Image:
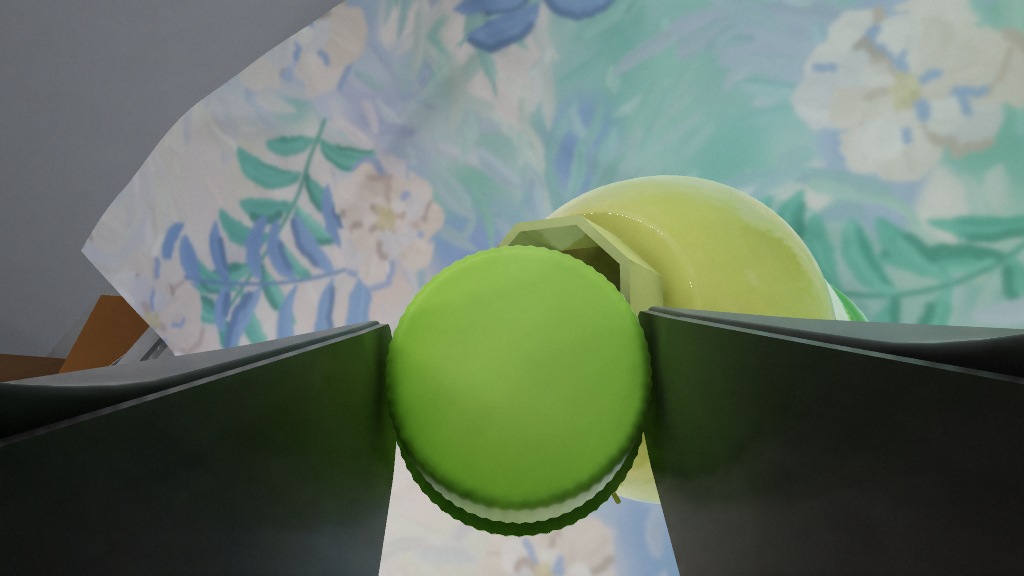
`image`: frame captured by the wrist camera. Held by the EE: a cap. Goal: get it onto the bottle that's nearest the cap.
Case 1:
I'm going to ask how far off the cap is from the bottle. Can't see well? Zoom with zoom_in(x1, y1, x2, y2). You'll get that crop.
zoom_in(230, 26, 780, 576)
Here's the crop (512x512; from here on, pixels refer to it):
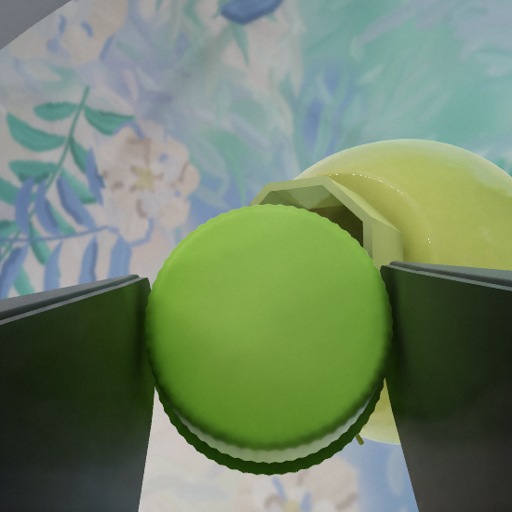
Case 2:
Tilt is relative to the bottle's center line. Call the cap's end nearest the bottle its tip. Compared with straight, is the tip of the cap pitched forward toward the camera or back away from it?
The tip is pitched back away from the camera.
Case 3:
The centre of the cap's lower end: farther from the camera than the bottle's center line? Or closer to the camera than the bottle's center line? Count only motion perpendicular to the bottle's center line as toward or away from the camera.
closer
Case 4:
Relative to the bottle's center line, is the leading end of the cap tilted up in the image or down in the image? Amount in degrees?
15° down
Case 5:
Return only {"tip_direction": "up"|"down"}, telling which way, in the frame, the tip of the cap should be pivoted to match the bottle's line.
{"tip_direction": "up"}
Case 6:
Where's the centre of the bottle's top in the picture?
(296, 257)
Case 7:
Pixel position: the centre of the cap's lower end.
(269, 352)
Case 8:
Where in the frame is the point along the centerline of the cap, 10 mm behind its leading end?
(269, 337)
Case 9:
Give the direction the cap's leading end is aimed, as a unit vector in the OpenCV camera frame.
[0.01, 0.33, 0.94]
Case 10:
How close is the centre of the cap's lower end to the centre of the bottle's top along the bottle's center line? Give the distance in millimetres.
10.5 mm
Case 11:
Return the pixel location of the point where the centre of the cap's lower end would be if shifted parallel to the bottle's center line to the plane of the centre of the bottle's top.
(300, 354)
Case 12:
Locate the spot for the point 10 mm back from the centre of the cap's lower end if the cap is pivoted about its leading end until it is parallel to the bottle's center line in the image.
(234, 351)
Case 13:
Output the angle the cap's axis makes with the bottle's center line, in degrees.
28
